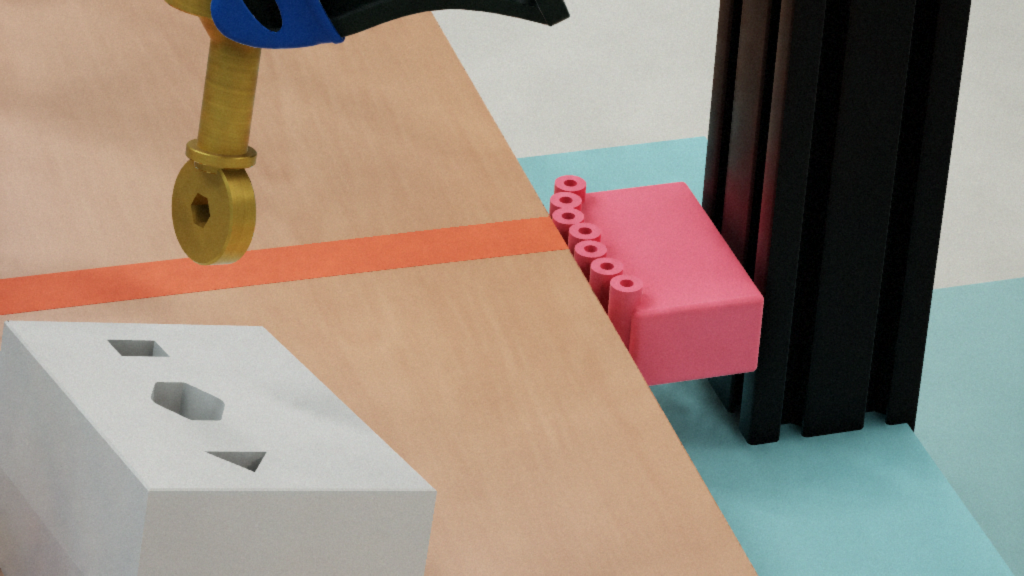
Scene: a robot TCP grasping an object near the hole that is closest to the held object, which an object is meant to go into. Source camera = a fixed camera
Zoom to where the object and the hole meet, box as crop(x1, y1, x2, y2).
crop(0, 0, 550, 550)
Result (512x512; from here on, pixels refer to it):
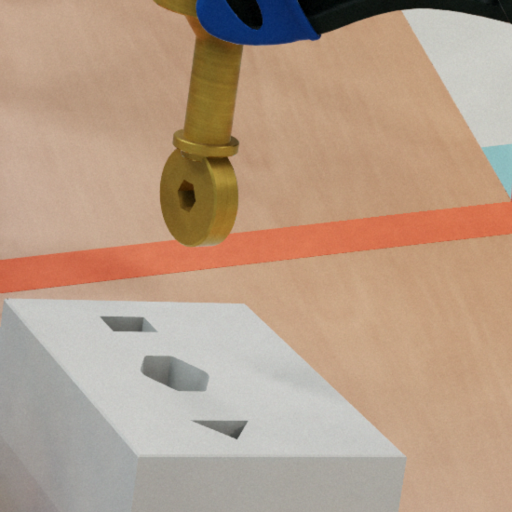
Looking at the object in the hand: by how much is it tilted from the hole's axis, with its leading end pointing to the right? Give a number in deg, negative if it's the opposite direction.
0
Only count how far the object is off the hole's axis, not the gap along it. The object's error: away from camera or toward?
Away from the camera.
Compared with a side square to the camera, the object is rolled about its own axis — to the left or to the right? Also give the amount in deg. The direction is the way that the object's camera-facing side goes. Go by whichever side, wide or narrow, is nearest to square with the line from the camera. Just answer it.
35° right
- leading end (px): (192, 243)
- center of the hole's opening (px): (174, 373)
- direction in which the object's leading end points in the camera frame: [-0.15, 0.95, 0.28]
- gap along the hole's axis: 34 mm
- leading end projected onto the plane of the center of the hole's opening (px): (176, 361)
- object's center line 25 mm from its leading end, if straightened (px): (204, 156)
